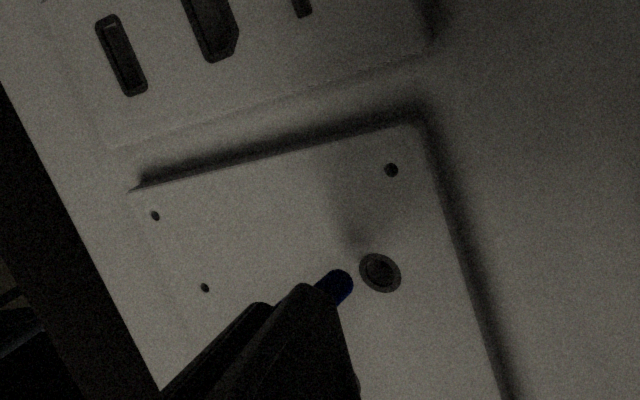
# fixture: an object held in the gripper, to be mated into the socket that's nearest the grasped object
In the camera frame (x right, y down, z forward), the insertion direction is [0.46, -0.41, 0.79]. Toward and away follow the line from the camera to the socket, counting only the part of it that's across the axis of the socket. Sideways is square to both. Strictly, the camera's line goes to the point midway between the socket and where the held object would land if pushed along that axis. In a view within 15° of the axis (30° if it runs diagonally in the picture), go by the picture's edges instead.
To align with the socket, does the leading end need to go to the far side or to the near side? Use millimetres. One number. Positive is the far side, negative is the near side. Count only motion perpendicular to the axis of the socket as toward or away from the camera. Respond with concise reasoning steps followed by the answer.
Leading end at (339, 282), socket at (379, 273)
Gap along the axis ≈ 9.0 mm
Pushed straight in, it lands at (353, 266)
Its miss has a component of 10.7 px to the far side
Scale that way ≈ 2.72 px/mm
Offset = 10.7 / 2.72 = 3.9 mm
So: -3.9
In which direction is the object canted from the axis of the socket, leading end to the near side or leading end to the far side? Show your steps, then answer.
If it were straight, the object would be seen about 42° from end-on
It's seen about 31° from end-on
Its rear end leans 42 - 31 = 11° to the near side, so its leading end points to the far side
So: Far side
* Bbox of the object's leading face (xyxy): [326, 268, 353, 296]
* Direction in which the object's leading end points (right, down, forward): [0.41, -0.22, 0.89]
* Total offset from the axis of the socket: 8.1 mm
